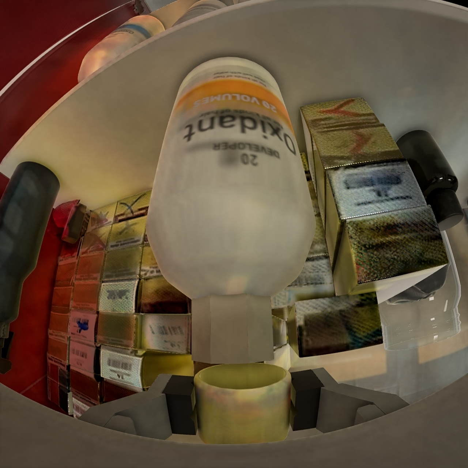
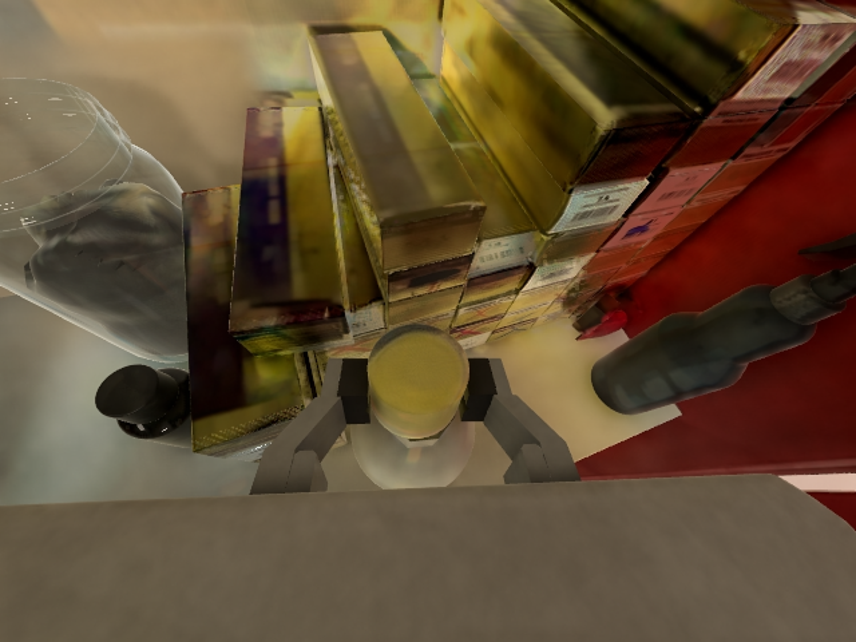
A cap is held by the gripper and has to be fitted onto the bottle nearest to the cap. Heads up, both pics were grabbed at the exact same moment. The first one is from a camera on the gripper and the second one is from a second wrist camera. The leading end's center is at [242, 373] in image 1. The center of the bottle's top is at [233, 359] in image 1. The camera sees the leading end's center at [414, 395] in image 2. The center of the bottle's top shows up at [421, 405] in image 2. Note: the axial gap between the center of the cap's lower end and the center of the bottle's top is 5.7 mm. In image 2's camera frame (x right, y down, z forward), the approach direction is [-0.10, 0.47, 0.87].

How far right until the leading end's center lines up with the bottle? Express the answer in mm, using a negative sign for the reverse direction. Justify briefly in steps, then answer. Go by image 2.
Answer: Leading end at [414, 395], bottle at [421, 405]
Gap along the axis ≈ 5.7 mm
Pushed straight on, it lands at [413, 399]
Its miss has a component of 7.4 px left
Scale that way ≈ 2.48 px/mm
Offset = 7.4 / 2.48 = 3.0 mm
So: +3.0

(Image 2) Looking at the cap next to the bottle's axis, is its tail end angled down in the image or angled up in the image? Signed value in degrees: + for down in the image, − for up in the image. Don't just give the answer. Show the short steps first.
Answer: Leading end at [414, 395]
20 mm back along its center line: [418, 370]
If it were straight, that would be at [418, 379]
The difference has a component of 9.4 px up in the image
At about 2.88 px/mm, that's 9.4 / 2.88 = 3.3 mm
Its tail end leans asin(3.3 / 20) = 9° that way, so its leading end points down in the image
So: -9

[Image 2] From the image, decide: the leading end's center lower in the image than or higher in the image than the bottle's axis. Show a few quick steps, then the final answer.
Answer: Leading end at [414, 395], bottle at [421, 405]
Gap along the axis ≈ 5.7 mm
Pushed straight on, it lands at [413, 399]
Its miss has a component of 6.6 px up in the image
Scale that way ≈ 2.49 px/mm
Offset = 6.6 / 2.49 = 2.7 mm
So: higher
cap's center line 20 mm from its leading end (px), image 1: [243, 421]
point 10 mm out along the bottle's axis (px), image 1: [234, 387]
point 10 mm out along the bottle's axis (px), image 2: [423, 399]
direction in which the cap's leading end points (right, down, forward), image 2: [-0.09, 0.61, 0.79]
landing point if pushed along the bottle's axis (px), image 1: [241, 358]

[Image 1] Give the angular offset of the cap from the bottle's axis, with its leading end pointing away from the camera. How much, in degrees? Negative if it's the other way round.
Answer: -9

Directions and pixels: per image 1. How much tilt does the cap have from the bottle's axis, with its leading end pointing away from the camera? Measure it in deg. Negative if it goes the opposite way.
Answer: -9

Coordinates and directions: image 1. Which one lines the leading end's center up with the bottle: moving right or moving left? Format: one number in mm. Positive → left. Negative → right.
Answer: +2.9

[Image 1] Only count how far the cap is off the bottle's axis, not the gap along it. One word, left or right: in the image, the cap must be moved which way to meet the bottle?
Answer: left
